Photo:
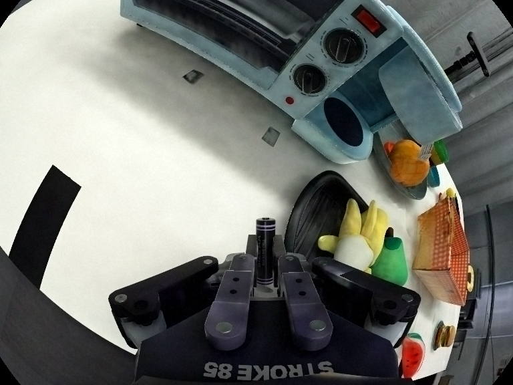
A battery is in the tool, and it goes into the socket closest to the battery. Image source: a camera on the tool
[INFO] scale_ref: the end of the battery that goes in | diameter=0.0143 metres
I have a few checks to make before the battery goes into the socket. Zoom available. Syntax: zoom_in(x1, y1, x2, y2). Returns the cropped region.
zoom_in(200, 220, 310, 330)
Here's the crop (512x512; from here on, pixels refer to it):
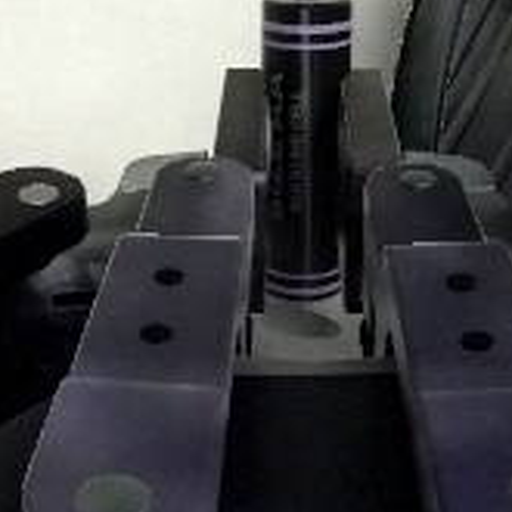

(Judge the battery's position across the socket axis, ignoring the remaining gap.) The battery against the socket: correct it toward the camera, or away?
toward the camera

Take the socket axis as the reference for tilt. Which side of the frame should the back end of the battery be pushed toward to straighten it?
Right

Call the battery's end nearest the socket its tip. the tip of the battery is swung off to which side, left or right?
right

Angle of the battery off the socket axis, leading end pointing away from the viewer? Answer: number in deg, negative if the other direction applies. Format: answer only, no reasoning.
11

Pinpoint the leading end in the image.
(302, 285)

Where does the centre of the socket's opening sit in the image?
(295, 320)

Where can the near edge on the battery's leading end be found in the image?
(299, 304)

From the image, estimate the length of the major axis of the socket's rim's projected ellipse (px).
96 px

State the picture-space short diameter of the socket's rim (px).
28 px

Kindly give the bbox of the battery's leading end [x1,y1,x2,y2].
[259, 268, 345, 304]

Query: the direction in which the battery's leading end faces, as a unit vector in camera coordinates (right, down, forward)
[0.00, 1.00, 0.03]

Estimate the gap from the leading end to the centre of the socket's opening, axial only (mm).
3 mm

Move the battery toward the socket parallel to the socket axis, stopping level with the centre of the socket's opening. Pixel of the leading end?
(298, 303)
